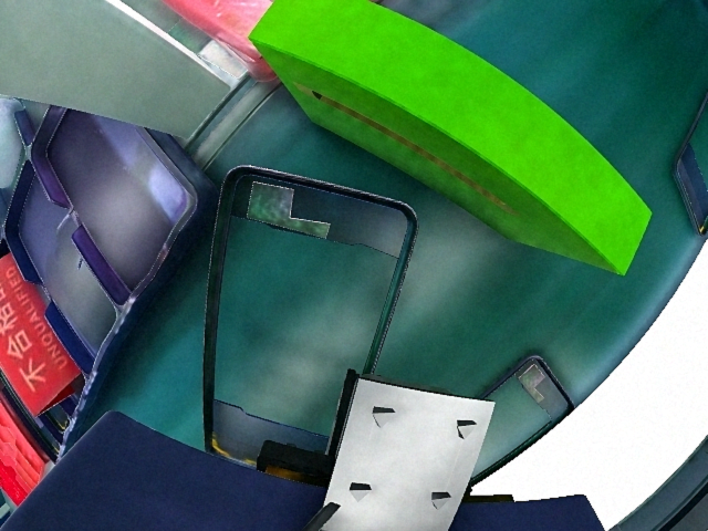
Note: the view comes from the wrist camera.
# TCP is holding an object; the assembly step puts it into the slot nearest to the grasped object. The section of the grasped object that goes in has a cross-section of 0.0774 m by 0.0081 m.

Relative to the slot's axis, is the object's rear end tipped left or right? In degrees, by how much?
Right, 15.7°

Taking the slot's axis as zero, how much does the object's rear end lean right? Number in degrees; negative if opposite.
15.7

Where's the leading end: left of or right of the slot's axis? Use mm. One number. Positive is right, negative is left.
-20

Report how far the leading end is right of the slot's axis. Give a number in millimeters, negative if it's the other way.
-20

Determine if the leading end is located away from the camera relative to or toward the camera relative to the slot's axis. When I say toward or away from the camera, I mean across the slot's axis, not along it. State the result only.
Away

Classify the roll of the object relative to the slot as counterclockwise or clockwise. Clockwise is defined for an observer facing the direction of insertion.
Clockwise

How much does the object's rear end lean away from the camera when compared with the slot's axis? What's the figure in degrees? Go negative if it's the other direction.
1.4

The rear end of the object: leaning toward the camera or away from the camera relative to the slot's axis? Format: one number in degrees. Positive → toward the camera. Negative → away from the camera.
-1.4
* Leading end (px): (323,181)
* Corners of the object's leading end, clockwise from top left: (235,163), (243,164), (410,203), (413,204)
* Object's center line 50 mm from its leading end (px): (295,303)
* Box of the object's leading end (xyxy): [235, 163, 413, 204]

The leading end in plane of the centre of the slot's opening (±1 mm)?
No
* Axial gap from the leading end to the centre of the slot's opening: 26 mm
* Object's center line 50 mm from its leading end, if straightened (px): (264,292)
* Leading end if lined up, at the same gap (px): (372,209)
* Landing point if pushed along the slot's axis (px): (358,121)
